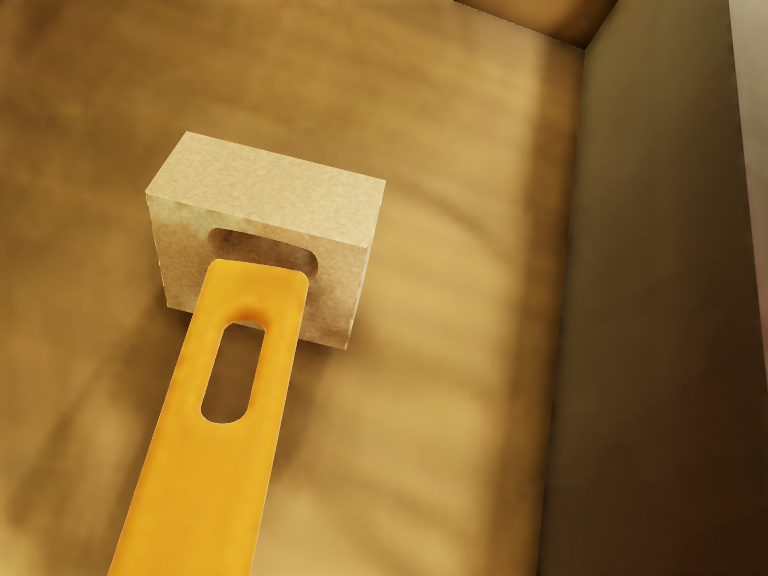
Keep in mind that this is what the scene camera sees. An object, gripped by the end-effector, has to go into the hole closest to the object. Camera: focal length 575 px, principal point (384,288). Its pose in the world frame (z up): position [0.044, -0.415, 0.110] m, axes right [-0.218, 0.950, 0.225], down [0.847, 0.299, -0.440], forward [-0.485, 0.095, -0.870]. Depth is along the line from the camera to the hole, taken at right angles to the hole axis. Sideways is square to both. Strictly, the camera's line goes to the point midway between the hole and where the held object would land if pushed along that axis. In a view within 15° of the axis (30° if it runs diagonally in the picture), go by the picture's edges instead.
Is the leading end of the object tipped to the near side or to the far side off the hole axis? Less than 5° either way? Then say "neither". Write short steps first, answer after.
If it were straight, the object would be seen about 52° from end-on
It's seen about 45° from end-on
Its rear end leans 52 - 45 = 7° to the near side, so its leading end points to the far side
Answer: Far side
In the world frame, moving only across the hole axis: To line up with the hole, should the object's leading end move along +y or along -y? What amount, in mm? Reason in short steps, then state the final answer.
Move right ≈ -0.9 mm, along [0.03, 0.99, -0.15]
Move to the far side ≈ 7.1 mm, along [0.20, -0.15, -0.97]
y: -0.9 × 0.99 + 7.1 × -0.15 = -2.0 mm
Answer: -y, 2.0 mm
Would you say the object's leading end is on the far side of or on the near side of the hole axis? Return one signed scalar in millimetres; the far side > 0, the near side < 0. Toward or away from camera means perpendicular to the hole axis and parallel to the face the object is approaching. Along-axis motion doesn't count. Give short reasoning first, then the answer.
Leading end at (260,269), hole at (262,254)
Gap along the axis ≈ 10.3 mm
Pushed straight in, it lands at (273,238)
Its miss has a component of 18.8 px to the near side
Scale that way ≈ 2.66 px/mm
Offset = 18.8 / 2.66 = 7.1 mm
Answer: -7.1
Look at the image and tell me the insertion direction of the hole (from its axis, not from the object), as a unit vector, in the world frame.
[-0.98, 0.00, -0.20]
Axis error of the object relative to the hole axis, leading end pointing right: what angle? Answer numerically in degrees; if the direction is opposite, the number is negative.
-6
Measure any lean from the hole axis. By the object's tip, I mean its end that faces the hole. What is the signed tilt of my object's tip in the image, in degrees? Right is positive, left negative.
-6°
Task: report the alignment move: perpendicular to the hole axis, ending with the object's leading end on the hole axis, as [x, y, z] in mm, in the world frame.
[1.4, -2.0, -6.7]
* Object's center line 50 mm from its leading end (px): (205,473)
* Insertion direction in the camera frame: [0.17, -0.74, 0.65]
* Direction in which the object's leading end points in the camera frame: [0.03, -0.71, 0.70]
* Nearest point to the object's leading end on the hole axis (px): (249,285)
